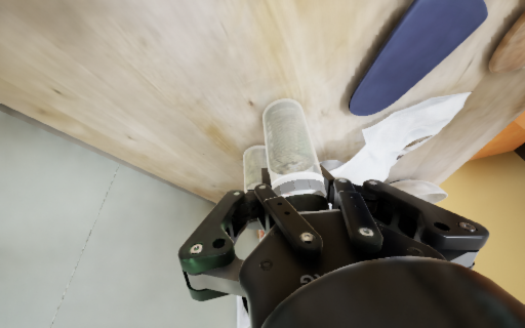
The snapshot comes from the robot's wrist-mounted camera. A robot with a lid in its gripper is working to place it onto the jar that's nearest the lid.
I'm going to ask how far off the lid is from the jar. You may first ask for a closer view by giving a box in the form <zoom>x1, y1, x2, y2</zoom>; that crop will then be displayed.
<zoom>240, 140, 350, 250</zoom>
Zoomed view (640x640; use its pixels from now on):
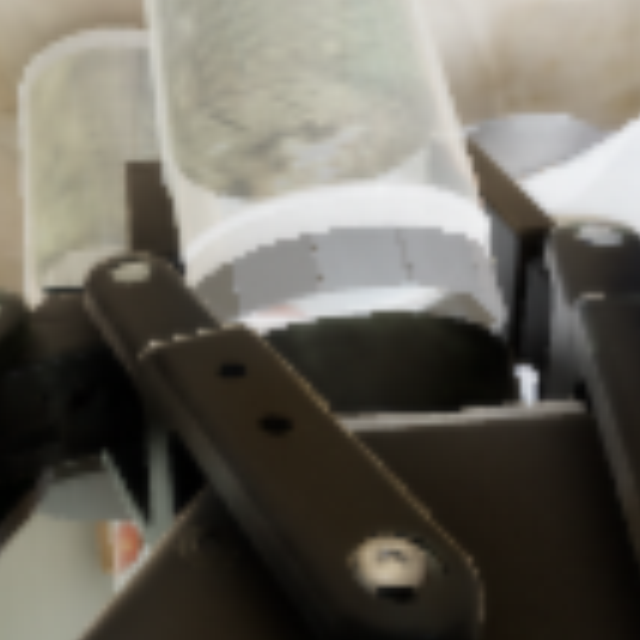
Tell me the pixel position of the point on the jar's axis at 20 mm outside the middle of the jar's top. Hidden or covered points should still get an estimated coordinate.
(376, 492)
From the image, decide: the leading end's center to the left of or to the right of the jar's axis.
Left
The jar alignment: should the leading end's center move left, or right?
Right
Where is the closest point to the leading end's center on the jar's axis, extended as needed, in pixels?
(349, 368)
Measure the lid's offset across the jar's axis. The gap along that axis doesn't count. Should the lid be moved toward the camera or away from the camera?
toward the camera
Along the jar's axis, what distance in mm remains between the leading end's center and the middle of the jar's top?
3 mm
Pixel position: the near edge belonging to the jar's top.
(334, 289)
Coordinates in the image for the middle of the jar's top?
(345, 347)
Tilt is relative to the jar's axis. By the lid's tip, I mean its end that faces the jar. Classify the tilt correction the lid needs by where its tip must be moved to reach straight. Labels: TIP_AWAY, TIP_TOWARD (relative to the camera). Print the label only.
TIP_TOWARD
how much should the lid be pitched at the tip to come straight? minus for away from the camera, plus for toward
+4°
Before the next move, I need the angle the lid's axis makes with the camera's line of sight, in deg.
69
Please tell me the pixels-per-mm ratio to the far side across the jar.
2.3
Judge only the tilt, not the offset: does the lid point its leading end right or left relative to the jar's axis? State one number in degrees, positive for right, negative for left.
0
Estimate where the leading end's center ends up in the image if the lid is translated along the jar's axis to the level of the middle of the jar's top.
(332, 367)
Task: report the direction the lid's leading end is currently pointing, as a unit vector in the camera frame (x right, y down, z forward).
[-0.07, -0.80, 0.59]
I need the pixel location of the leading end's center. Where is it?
(336, 388)
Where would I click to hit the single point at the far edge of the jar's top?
(353, 393)
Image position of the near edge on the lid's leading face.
(320, 316)
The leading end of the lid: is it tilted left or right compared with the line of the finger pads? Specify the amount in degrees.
Unclear from this view: probably between 23° left and 23° right. I'd look again from closer, or from another side.
